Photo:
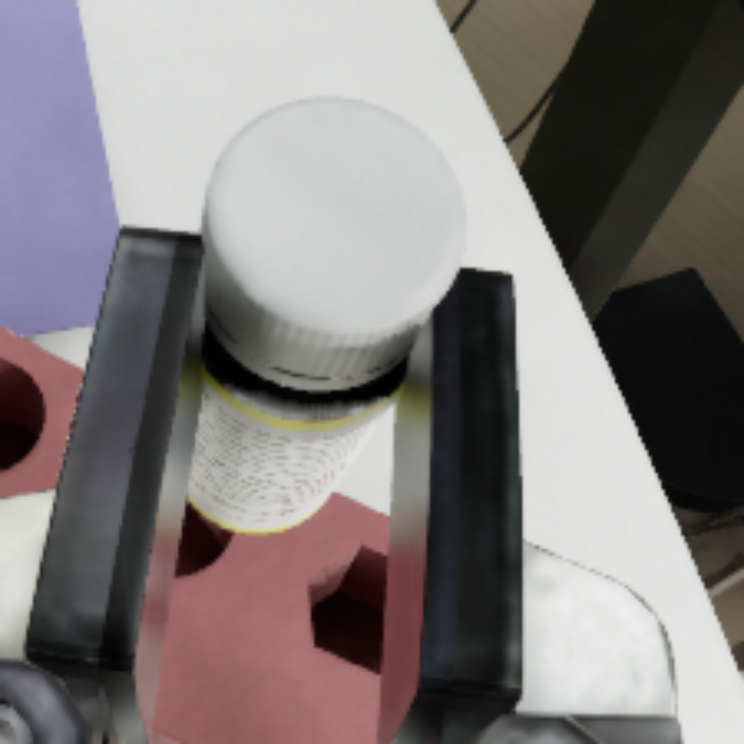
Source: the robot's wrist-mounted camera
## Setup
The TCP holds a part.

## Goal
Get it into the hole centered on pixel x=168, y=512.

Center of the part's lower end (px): [254, 455]
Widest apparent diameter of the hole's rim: 137 px
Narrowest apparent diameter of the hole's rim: 127 px
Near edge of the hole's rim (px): [156, 577]
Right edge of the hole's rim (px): [236, 524]
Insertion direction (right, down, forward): [-0.14, 0.59, 0.80]
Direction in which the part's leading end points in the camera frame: [-0.12, 0.44, 0.89]
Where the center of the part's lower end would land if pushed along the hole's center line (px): [225, 567]
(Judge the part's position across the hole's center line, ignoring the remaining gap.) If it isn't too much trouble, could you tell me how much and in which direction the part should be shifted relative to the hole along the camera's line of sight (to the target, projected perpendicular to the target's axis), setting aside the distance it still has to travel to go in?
9 mm away from the camera
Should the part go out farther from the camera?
Yes
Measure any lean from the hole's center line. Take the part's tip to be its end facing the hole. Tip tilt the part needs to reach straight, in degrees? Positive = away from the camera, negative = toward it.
-10°
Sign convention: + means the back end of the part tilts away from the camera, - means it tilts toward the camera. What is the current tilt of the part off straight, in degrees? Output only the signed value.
-10
